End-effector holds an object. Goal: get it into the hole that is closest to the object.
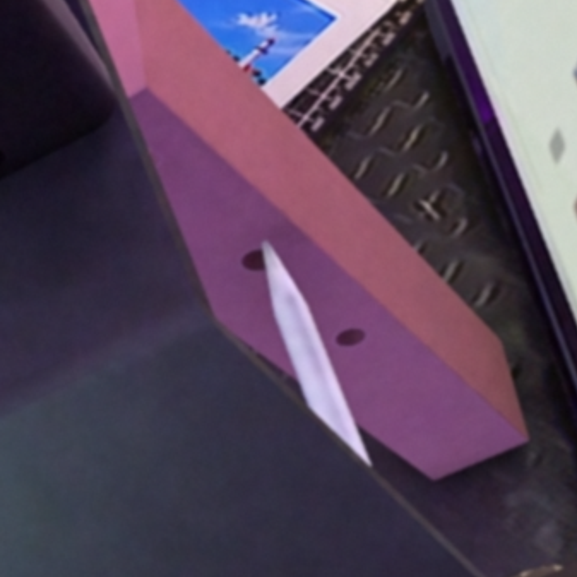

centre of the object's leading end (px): (264, 242)
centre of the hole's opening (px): (258, 260)
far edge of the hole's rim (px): (260, 270)
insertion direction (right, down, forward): [-0.19, -0.87, 0.45]
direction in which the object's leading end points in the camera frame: [-0.31, -0.77, 0.56]
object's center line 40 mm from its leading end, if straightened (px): (297, 416)
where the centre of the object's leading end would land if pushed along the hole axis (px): (262, 229)
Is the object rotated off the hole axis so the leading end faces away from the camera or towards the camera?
away
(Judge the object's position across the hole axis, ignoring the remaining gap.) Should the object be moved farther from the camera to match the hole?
Yes
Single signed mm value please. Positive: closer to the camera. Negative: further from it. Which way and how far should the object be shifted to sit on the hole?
-9
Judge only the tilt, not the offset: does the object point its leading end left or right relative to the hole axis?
left
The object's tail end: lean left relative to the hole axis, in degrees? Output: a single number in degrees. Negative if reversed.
-8
